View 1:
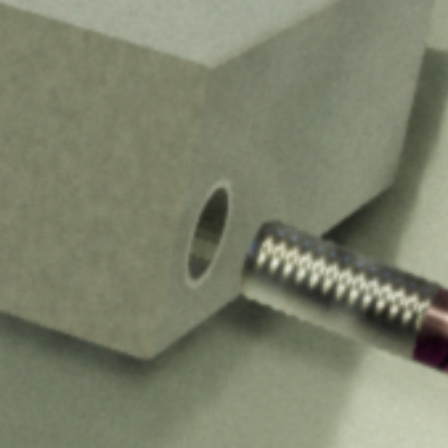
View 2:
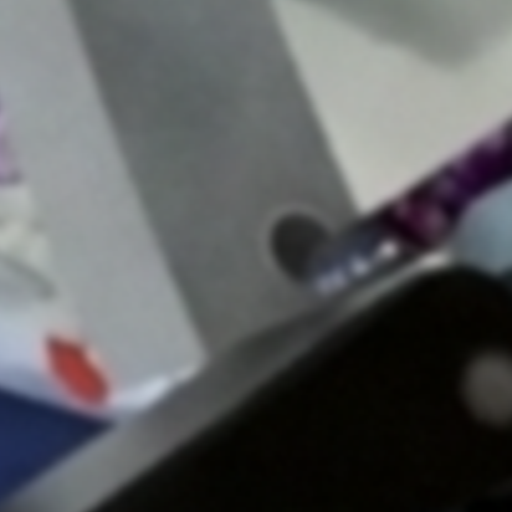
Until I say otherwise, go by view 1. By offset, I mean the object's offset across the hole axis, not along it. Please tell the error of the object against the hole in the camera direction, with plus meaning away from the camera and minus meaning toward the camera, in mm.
-5.0 mm
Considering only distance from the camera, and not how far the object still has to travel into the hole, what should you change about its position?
Move it farther from the camera
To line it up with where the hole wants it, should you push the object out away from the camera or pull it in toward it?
Push out
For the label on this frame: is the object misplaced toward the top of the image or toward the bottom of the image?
Bottom
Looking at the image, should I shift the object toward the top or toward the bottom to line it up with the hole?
Shift it toward the top of the image.
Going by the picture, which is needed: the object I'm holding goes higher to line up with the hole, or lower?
higher
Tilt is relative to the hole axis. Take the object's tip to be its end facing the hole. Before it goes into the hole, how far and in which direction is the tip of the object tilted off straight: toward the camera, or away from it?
6.8° toward the camera
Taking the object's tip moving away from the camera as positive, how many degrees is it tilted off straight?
-6.8°
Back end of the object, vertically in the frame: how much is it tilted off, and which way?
3.7°, down
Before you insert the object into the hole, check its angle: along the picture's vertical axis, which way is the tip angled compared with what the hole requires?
Up
